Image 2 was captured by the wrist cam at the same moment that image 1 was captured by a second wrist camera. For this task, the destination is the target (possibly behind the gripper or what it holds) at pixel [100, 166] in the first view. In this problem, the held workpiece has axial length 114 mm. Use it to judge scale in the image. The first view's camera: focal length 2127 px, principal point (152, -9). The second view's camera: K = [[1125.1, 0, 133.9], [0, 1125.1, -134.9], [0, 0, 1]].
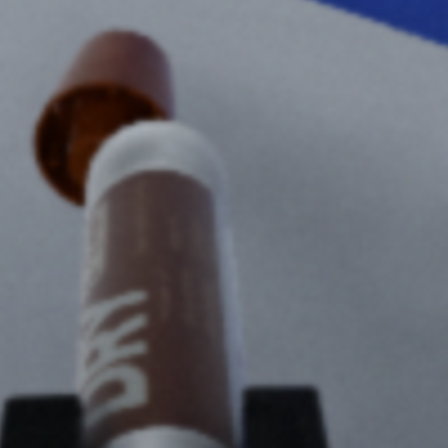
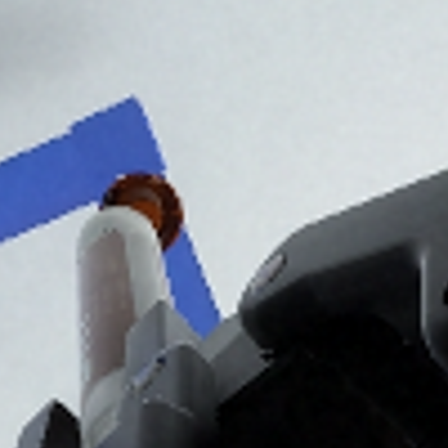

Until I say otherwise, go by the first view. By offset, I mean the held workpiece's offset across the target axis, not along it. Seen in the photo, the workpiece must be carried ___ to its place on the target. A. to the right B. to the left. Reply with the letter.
B

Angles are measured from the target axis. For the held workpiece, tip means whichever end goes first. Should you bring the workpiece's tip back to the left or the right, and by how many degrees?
The right, 4°

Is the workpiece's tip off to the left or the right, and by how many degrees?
The left, 4°

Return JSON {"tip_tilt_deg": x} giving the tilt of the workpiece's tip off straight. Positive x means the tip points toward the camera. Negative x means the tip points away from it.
{"tip_tilt_deg": -7}
